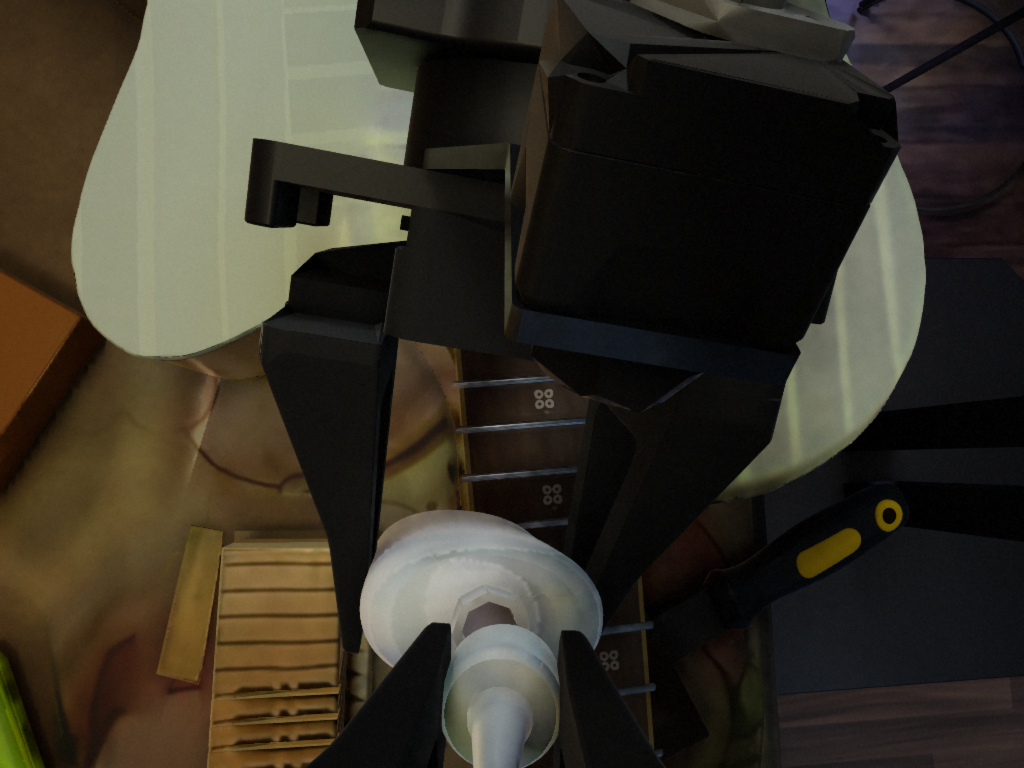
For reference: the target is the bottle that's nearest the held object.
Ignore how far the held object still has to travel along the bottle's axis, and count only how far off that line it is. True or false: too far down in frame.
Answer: True
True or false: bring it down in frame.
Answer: False
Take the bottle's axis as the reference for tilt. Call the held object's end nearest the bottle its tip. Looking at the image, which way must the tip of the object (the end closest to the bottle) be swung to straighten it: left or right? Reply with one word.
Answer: left
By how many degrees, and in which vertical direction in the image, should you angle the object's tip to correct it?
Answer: 5° down
